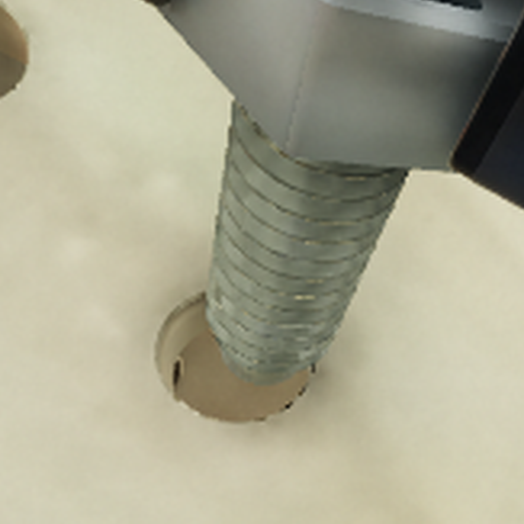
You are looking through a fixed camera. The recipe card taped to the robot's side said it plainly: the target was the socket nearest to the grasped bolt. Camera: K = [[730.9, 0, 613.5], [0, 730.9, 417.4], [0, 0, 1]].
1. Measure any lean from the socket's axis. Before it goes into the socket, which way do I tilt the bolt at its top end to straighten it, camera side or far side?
Camera side
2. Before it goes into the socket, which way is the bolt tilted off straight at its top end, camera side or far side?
Far side
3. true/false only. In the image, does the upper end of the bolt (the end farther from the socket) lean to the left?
false
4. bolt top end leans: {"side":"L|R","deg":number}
{"side":"R","deg":9}
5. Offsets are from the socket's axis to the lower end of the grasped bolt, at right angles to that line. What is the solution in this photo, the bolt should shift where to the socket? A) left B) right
A
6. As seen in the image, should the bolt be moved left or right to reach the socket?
Left
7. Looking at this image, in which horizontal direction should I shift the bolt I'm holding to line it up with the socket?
To the left.
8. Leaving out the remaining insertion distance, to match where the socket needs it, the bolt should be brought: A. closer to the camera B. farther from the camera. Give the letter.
B
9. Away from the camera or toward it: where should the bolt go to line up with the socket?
Away from it
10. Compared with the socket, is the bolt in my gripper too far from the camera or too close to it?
It's too close to the camera.
